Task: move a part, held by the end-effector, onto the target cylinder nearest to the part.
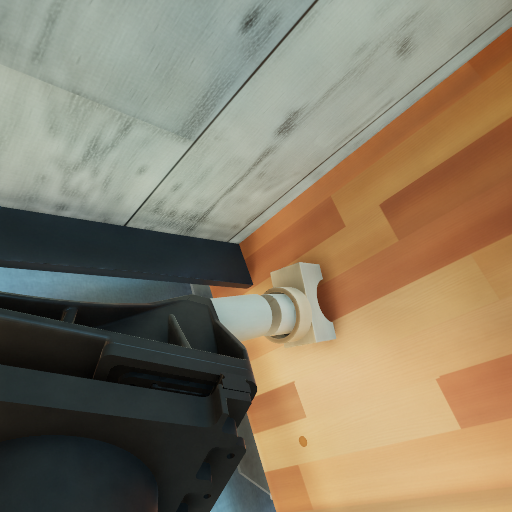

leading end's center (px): [255, 315]
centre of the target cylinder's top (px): [265, 315]
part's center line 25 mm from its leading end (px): [229, 320]
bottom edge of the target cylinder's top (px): [266, 336]
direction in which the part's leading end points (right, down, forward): [0.65, 0.01, 0.76]
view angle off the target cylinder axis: 41°
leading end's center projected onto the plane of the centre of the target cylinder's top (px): [264, 314]

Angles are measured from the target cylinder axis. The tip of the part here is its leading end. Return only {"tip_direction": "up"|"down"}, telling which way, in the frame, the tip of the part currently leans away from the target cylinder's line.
{"tip_direction": "up"}

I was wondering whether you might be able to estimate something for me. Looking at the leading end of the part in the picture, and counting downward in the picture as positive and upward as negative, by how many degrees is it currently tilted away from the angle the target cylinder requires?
-4°
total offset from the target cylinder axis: 0.6 mm
